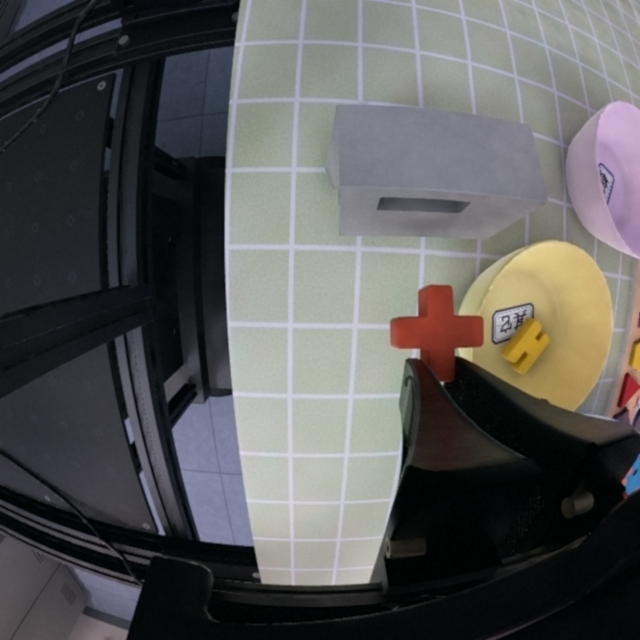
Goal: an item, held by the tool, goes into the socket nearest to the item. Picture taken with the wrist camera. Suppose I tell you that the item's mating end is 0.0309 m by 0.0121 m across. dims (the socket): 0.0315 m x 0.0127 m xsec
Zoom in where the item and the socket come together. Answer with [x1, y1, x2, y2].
[270, 130, 560, 420]
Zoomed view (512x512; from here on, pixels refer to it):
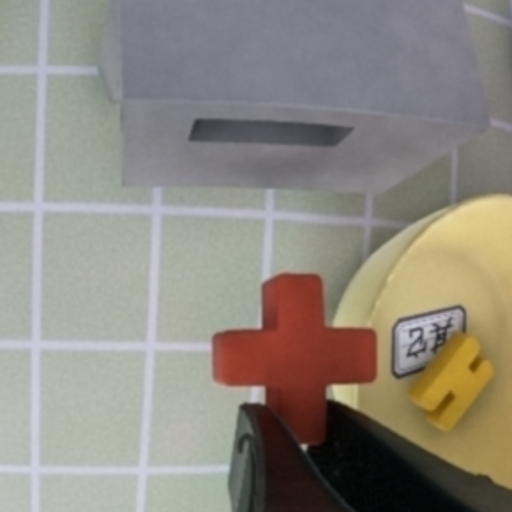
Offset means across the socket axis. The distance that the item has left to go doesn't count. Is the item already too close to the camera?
No
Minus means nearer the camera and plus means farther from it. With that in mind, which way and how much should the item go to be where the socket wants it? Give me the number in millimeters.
-10 mm
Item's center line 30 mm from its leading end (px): (294, 425)
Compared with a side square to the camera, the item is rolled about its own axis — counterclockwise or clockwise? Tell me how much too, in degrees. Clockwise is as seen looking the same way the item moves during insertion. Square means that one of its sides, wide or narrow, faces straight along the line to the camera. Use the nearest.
Clockwise, 19°
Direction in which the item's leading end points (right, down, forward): [-0.02, -1.00, 0.04]
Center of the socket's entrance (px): (270, 133)
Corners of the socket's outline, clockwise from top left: (194, 118), (357, 126), (334, 147), (187, 141)
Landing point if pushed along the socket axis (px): (282, 148)
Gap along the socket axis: 27 mm
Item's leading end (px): (290, 276)
